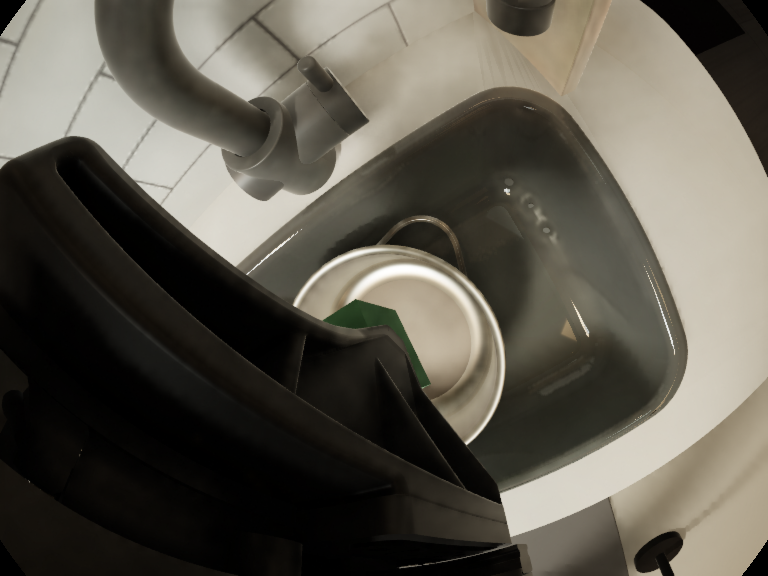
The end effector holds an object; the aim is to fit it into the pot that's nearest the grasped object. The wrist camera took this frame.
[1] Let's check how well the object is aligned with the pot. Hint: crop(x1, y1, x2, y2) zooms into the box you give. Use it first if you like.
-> crop(210, 90, 600, 480)
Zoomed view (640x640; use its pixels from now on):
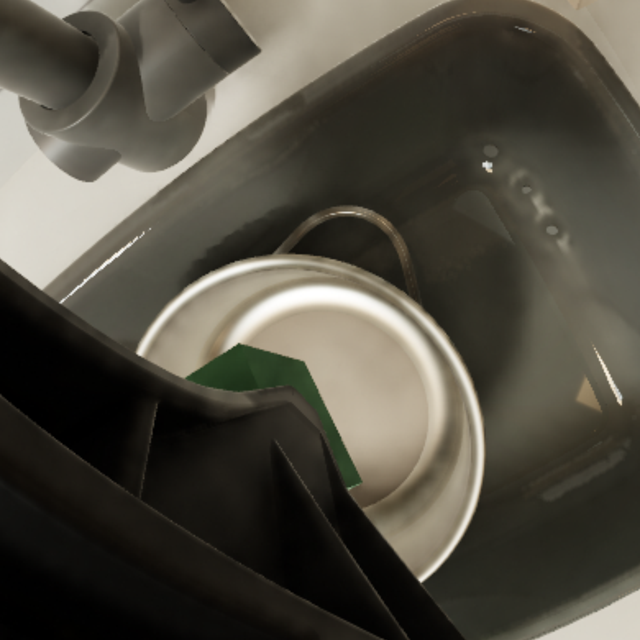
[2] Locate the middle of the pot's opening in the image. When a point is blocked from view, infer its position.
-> [283, 454]
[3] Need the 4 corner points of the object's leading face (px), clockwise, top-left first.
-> [233, 402], [304, 360], [363, 482], [284, 519]
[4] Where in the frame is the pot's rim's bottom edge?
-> [284, 609]
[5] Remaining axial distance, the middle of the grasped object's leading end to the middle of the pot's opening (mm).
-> 9.0 mm
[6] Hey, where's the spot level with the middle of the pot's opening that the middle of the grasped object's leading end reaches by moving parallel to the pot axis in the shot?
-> [303, 433]
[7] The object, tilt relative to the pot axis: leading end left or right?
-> Right
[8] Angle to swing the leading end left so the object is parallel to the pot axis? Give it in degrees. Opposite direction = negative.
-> 8
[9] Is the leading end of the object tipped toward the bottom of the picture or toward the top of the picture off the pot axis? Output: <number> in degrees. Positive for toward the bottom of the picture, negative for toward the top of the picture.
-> 13
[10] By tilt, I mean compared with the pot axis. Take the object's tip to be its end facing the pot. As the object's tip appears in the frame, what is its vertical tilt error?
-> Tip tilted down
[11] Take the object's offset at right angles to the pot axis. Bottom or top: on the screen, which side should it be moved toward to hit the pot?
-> bottom
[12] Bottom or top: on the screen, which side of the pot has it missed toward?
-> top
